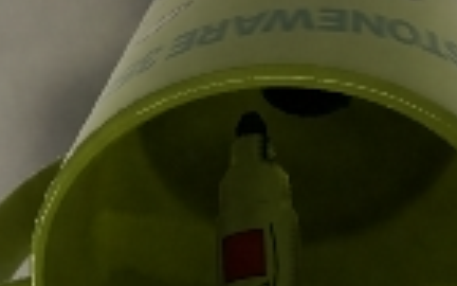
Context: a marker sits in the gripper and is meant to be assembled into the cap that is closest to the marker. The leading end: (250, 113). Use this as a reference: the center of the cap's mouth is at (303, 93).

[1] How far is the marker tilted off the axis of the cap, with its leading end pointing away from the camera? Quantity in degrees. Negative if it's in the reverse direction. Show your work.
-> If it were straight, the marker would be seen about 60° from end-on
It's seen about 59° from end-on
Its back end leans 60 - 59 = 1° towards the camera, so its leading end points away from the camera
Final answer: 1
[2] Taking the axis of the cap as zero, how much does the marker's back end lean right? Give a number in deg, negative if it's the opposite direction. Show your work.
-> Leading end at (250, 113)
30 mm back along its center line: (256, 243)
If it were straight, that would be at (217, 241)
The difference has a component of 38.7 px right
At about 4.84 px/mm, that's 38.7 / 4.84 = 8.0 mm
Its back end leans asin(8.0 / 30) = 15° that way, so its leading end points left
Final answer: 15
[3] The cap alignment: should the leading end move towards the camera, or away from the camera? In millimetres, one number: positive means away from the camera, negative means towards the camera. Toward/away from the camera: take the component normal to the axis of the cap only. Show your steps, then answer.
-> Leading end at (250, 113), cap at (303, 93)
Gap along the axis ≈ 4.9 mm
Pushed straight in, it lands at (255, 93)
Its miss has a component of 8.1 px away from the camera
Scale that way ≈ 2.65 px/mm
Offset = 8.1 / 2.65 = 3.1 mm
Final answer: -3.1
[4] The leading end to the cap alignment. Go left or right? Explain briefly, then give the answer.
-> Leading end at (250, 113), cap at (303, 93)
Gap along the axis ≈ 4.9 mm
Pushed straight in, it lands at (255, 93)
Its miss has a component of 46.8 px left
Scale that way ≈ 4.73 px/mm
Offset = 46.8 / 4.73 = 9.9 mm
Final answer: Right
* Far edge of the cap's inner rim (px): (297, 112)
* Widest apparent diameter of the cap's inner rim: 73 px
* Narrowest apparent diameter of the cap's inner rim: 41 px
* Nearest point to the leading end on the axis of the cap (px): (298, 114)
